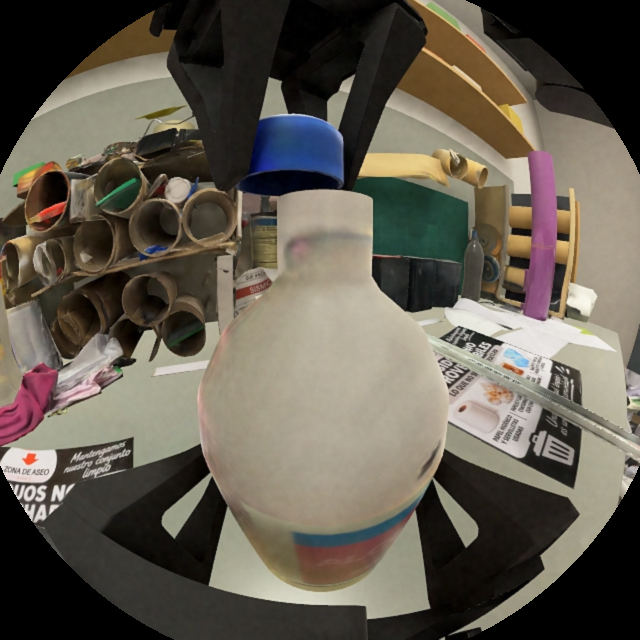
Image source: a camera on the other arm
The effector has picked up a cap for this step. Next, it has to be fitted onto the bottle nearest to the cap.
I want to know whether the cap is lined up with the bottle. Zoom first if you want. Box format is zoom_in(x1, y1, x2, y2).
zoom_in(160, 40, 450, 330)
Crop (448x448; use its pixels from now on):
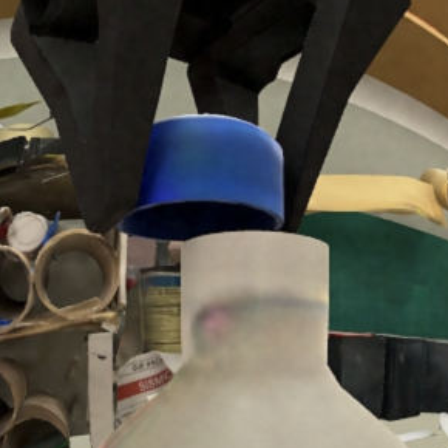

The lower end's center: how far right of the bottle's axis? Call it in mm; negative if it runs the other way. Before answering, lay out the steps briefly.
Lower end at (199, 225), bottle at (254, 247)
Gap along the axis ≈ 4.4 mm
Pushed straight on, it lands at (198, 249)
Its miss has a component of 56.1 px left
Scale that way ≈ 6.04 px/mm
Offset = 56.1 / 6.04 = 9.3 mm
=> -9.3

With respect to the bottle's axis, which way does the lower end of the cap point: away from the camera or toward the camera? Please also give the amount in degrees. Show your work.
Lower end at (199, 225)
10 mm back along its center line: (200, 173)
If it were straight, that would be at (199, 172)
The difference has a component of 0.4 px away from the camera
At about 2.06 px/mm, that's 0.4 / 2.06 = 0.2 mm
Its top leans asin(0.2 / 10) = 1° that way, so its lower end points toward the camera
=> 1 degree toward

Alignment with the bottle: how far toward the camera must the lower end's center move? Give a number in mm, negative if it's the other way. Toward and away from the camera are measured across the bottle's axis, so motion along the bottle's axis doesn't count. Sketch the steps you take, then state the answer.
Lower end at (199, 225), bottle at (254, 247)
Gap along the axis ≈ 4.4 mm
Pushed straight on, it lands at (198, 249)
Its miss has a component of 2.0 px away from the camera
Scale that way ≈ 1.08 px/mm
Offset = 2.0 / 1.08 = 1.9 mm
=> 1.9

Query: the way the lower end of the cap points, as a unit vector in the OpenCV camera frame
[-0.01, 0.96, 0.28]

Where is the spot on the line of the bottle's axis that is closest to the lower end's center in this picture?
(254, 222)

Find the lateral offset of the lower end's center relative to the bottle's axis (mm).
9.5

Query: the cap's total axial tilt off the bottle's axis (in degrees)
1
